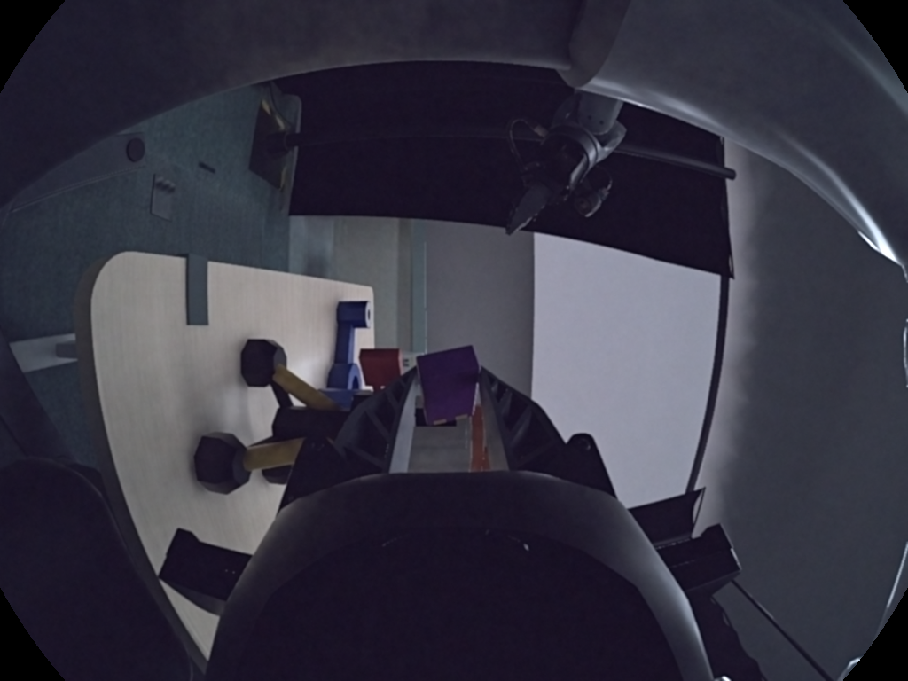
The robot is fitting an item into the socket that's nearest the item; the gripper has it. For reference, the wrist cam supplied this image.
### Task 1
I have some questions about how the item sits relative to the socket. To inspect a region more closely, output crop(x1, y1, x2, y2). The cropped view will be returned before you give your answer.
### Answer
crop(310, 280, 540, 510)
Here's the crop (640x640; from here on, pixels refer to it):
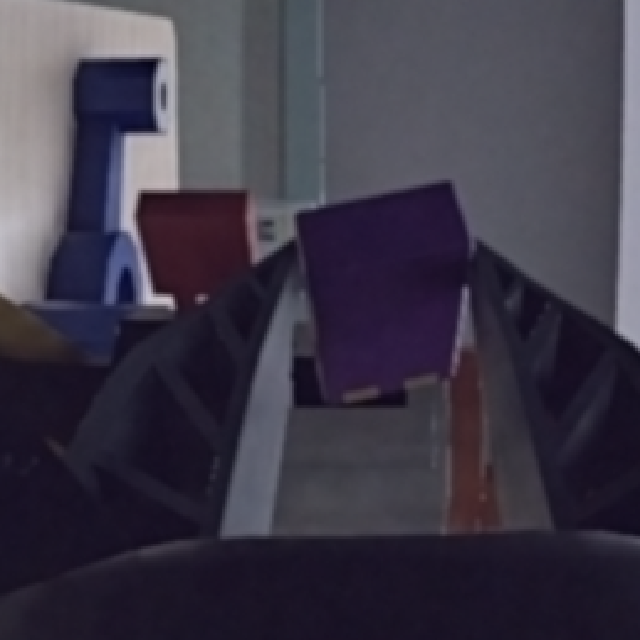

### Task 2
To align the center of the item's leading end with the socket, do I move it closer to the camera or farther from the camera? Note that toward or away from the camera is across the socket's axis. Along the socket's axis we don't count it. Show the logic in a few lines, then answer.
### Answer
Leading end at (383, 365), socket at (345, 381)
Gap along the axis ≈ 22.1 mm
Pushed straight in, it lands at (382, 428)
Its miss has a component of 47.9 px closer to the camera
Scale that way ≈ 4.07 px/mm
Offset = 47.9 / 4.07 = 11.8 mm
Answer: Farther

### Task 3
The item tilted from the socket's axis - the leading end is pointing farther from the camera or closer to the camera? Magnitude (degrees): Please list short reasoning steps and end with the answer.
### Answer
If it were straight, the item would be seen about 36° from end-on
It's seen about 23° from end-on
Its tail end leans 36 - 23 = 13° closer to the camera, so its leading end points farther from the camera
Answer: 13° farther

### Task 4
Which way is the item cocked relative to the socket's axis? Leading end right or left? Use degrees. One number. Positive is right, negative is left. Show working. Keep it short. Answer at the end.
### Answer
Leading end at (383, 365)
30 mm back along its center line: (383, 289)
If it were straight, that would be at (384, 255)
The difference has a component of 2.4 px left
At about 6.33 px/mm, that's 2.4 / 6.33 = 0.4 mm
Its tail end leans asin(0.4 / 30) = 1° that way, so its leading end points right
Answer: 1

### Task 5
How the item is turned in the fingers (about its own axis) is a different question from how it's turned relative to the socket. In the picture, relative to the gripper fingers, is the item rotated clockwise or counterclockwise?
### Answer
It's rotated counterclockwise.

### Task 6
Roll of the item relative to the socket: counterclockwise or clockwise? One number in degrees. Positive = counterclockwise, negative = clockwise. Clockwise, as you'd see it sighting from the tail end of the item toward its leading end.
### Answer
13

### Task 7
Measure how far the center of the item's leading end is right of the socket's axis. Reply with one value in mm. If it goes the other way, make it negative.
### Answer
7.4

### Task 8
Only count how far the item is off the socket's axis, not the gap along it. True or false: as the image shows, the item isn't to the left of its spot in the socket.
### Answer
True
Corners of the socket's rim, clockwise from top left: (286, 355), (406, 355), (408, 408), (283, 408)
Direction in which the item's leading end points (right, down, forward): [-0.01, 0.57, 0.82]
